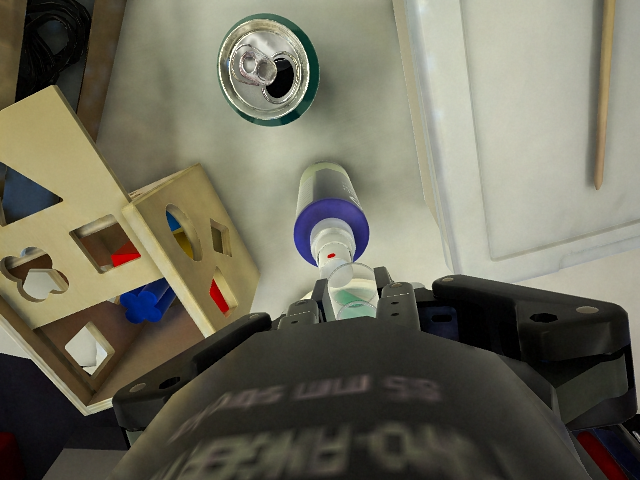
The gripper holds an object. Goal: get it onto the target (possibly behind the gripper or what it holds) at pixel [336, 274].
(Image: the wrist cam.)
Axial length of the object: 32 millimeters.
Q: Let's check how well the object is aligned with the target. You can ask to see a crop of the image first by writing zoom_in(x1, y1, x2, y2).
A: zoom_in(280, 230, 400, 350)
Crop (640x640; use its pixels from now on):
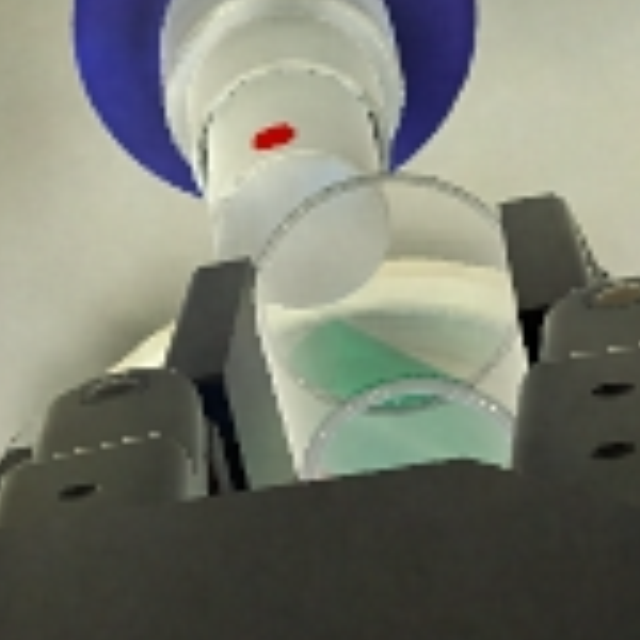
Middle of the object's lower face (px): [389, 294]
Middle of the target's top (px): [302, 234]
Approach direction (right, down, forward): [-0.02, -0.39, 0.92]
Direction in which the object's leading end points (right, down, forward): [0.01, -0.36, 0.93]
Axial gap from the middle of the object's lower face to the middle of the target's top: 7 mm
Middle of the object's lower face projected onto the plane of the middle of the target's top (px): [382, 259]
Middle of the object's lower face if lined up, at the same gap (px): [307, 268]
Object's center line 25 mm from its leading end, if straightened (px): [421, 447]
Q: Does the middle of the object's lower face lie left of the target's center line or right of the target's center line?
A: Right
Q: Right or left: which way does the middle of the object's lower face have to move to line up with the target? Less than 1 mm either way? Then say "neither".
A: Left
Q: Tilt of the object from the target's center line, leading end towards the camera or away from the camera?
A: Away
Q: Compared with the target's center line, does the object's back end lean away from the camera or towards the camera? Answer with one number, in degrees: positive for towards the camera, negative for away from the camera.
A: 2
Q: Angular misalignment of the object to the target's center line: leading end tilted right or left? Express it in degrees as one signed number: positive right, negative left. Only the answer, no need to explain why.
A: 1
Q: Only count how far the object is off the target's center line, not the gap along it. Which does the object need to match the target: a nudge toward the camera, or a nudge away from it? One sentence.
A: It needs a nudge toward the camera.
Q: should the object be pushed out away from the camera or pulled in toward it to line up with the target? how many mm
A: pulled in toward the camera, 4 mm
